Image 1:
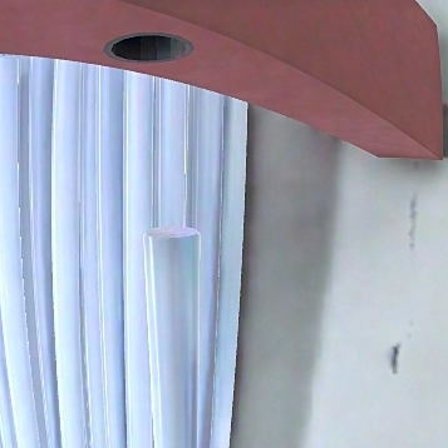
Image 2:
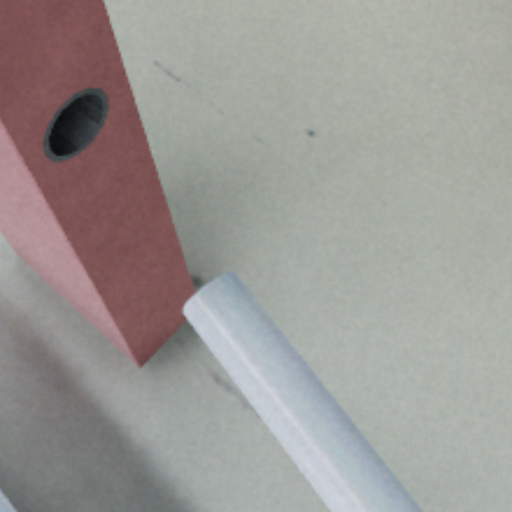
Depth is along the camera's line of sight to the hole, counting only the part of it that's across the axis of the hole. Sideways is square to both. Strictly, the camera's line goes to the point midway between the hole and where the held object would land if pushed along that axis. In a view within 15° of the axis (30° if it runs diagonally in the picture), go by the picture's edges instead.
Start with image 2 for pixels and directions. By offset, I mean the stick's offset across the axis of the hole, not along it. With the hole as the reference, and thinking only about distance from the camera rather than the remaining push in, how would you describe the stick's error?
Further from the camera than the target
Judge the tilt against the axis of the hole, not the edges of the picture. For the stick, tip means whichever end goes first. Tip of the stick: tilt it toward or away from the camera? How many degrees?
Away, 7°
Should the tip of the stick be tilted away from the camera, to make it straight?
Yes
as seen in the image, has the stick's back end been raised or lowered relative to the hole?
it's been lowered.
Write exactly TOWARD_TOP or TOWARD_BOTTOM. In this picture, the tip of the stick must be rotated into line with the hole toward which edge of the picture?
TOWARD_BOTTOM
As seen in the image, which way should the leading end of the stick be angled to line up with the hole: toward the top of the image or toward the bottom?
bottom
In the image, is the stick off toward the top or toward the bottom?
Bottom
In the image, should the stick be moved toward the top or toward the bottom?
Top
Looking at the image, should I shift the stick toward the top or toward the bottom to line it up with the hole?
Shift it toward the top of the image.
